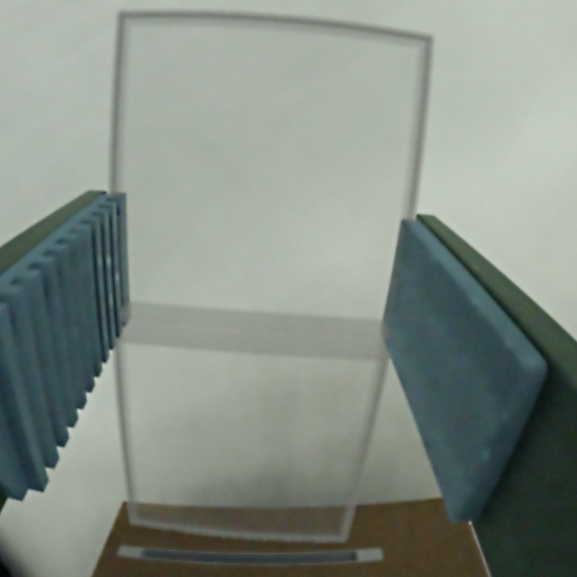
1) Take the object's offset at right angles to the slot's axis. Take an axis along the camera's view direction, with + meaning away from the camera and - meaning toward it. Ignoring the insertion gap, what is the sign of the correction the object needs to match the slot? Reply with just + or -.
-
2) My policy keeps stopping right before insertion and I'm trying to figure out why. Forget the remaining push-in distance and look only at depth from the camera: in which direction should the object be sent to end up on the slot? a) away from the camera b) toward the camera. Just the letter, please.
b
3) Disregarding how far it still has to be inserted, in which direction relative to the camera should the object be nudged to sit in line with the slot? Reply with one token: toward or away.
toward
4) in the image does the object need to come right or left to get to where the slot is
right
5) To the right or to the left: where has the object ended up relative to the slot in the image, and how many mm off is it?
To the left, 1 mm
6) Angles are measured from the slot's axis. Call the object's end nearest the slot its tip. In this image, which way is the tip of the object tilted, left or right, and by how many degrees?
Left, 8 degrees
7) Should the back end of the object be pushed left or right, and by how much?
Left, 8°
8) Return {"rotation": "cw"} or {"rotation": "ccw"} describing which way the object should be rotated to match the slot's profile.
{"rotation": "cw"}
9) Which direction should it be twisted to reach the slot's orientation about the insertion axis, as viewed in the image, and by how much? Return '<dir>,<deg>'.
clockwise,2
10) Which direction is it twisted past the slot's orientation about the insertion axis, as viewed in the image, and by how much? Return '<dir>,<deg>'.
counterclockwise,2
